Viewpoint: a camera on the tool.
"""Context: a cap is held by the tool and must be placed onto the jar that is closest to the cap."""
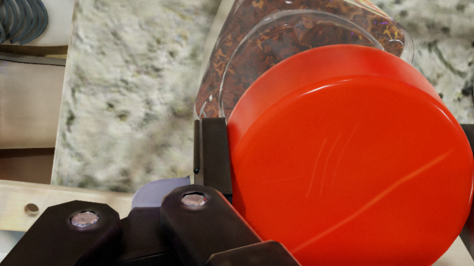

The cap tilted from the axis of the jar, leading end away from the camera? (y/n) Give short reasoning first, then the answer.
Leading end at x=335, y=153
20 mm back along its center line: x=349, y=194
If it were straight, that would be at x=347, y=186
The difference has a component of 7.7 px away from the camera
At about 4.14 px/mm, that's 7.7 / 4.14 = 1.9 mm
Its tail end leans asin(1.9 / 20) = 5° that way, so its leading end points towards the camera
Final answer: No

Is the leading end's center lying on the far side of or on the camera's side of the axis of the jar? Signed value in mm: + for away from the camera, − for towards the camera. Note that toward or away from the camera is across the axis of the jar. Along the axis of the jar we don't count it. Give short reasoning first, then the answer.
Leading end at x=335, y=153, jar at x=314, y=121
Gap along the axis ≈ 15.7 mm
Pushed straight on, it lands at x=327, y=131
Its miss has a component of 13.7 px away from the camera
Scale that way ≈ 3.53 px/mm
Offset = 13.7 / 3.53 = 3.9 mm
Final answer: 3.9

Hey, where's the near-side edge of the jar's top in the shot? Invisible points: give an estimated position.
x=284, y=32

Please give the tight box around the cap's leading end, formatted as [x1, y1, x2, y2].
[221, 43, 447, 249]

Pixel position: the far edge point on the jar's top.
x=342, y=202

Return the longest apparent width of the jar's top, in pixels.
190 px

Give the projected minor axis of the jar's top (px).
177 px

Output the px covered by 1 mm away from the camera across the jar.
3.6

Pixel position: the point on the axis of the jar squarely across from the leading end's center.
x=321, y=142
